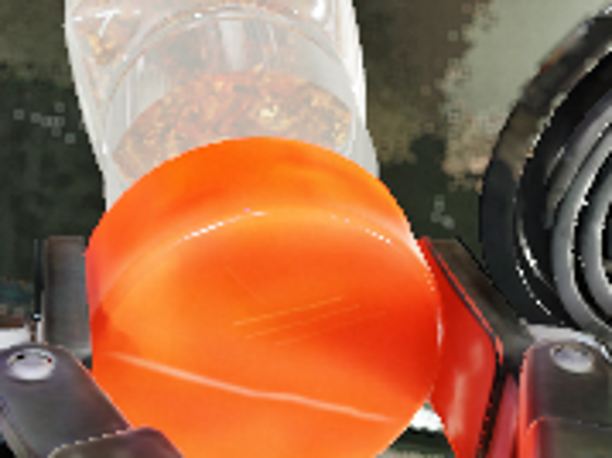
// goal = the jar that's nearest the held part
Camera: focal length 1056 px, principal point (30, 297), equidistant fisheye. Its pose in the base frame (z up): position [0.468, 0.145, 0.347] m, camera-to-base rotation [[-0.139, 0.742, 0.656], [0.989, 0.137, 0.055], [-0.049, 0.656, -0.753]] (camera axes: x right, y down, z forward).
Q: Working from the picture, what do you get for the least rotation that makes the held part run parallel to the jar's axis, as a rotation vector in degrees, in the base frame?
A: [1, 6, 0]
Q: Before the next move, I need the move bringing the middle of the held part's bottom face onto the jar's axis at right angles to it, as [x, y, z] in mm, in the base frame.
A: [-1.0, 1.8, 0.0]
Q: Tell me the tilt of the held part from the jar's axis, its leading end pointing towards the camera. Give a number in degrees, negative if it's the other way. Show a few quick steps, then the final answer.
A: If it were straight, the held part would be seen about 41° from end-on
It's seen about 36° from end-on
Its back end leans 41 - 36 = 5° nearer to the camera, so its leading end points further from the camera
Answer: -5
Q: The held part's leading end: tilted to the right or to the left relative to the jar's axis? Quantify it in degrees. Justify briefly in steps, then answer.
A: Leading end at (248, 288)
20 mm back along its center line: (267, 365)
If it were straight, that would be at (261, 375)
The difference has a component of 7.4 px to the right
At about 6.71 px/mm, that's 7.4 / 6.71 = 1.1 mm
Its back end leans asin(1.1 / 20) = 3° that way, so its leading end points to the left
Answer: Left, 3 degrees
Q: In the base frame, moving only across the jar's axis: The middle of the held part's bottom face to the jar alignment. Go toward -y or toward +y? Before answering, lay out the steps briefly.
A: Move to the right ≈ 2.0 mm, along [-0.39, 0.92, 0.00]
Move further from the camera ≈ -0.2 mm, along [0.92, 0.39, 0.00]
y: 2.0 × 0.92 + -0.2 × 0.39 = 1.8 mm
Answer: +y
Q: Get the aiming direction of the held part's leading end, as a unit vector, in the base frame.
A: [0.10, -0.02, -0.99]
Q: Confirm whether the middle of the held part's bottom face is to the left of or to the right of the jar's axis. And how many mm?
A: Left, 2.0 mm
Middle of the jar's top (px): (243, 192)
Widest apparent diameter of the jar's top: 275 px
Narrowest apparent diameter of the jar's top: 223 px
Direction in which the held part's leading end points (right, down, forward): [0.02, -0.58, 0.82]
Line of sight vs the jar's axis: 36 degrees
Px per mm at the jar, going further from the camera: 4.5
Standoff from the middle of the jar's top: 26.0 mm
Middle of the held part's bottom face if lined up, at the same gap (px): (260, 285)
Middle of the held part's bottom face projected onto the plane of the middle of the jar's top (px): (232, 195)
